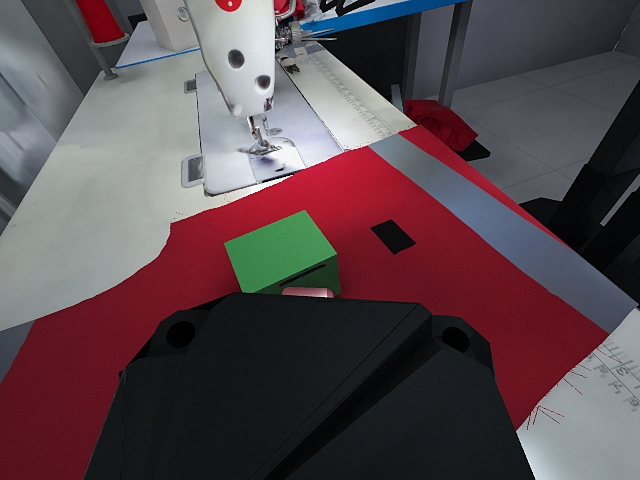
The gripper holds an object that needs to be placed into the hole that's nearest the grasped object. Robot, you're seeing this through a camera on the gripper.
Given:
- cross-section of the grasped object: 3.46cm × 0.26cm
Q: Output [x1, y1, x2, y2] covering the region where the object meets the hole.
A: [260, 230, 360, 330]
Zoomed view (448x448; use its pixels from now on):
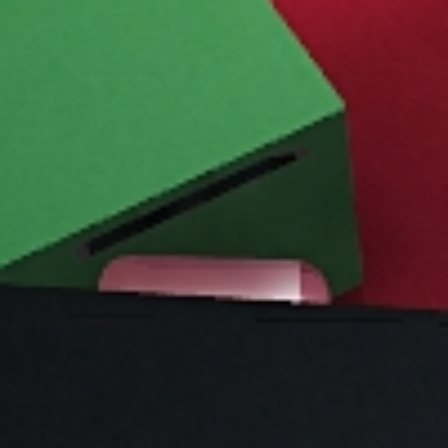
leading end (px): (215, 263)
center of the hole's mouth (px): (194, 199)
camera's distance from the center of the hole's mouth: 21.1 cm
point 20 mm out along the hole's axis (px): (251, 296)
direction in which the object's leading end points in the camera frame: [-0.01, -0.69, 0.73]
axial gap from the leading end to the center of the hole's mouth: 7.6 mm
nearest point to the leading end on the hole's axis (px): (215, 235)
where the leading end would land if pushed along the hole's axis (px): (195, 228)
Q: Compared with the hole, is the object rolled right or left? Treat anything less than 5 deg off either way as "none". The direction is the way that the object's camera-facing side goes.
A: right
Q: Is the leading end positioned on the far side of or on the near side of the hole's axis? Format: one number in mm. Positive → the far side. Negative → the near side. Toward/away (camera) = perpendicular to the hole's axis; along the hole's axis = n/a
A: 6.7
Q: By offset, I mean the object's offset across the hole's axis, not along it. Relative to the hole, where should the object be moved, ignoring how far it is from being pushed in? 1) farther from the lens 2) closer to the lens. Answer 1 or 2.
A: 2
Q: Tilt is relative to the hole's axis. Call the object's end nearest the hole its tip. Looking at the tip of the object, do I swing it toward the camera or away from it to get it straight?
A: Toward
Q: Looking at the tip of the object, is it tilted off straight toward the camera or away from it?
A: Away
